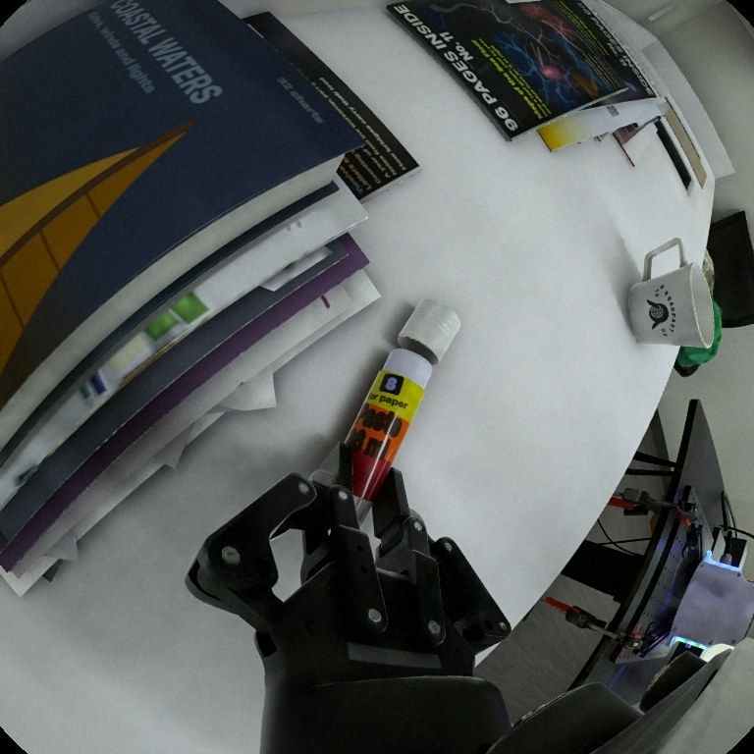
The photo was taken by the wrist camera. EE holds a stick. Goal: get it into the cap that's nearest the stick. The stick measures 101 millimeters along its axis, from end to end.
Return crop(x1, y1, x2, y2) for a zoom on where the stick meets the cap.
crop(250, 320, 510, 580)
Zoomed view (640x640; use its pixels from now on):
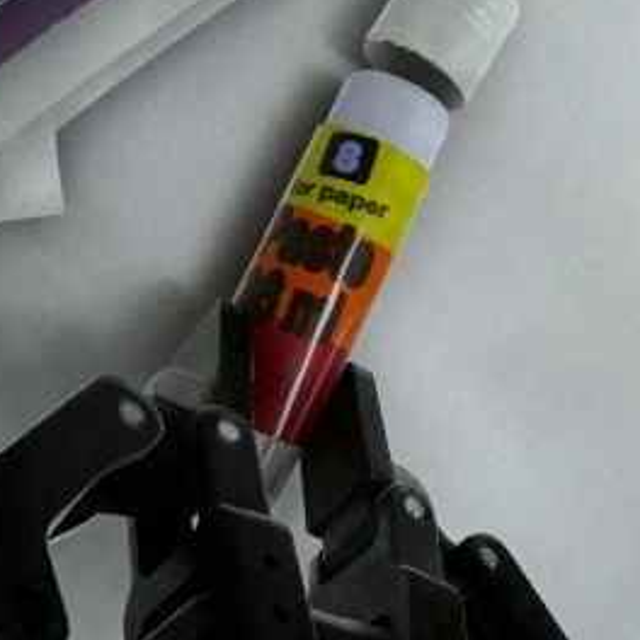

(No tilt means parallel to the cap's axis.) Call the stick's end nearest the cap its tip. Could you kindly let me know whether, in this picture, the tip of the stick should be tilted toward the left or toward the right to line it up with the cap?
The tip should be tilted toward the right.

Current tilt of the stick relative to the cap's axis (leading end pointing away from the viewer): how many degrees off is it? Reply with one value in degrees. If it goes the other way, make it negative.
-1
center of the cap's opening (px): [412, 76]
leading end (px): [401, 95]
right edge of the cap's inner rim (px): [460, 106]
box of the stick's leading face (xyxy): [355, 68, 448, 120]
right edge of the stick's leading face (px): [447, 117]
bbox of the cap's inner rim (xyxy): [364, 41, 461, 109]
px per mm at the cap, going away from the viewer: 1.5
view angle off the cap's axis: 69°
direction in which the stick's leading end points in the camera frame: [0.43, -0.88, 0.22]
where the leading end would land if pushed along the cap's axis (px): [412, 77]
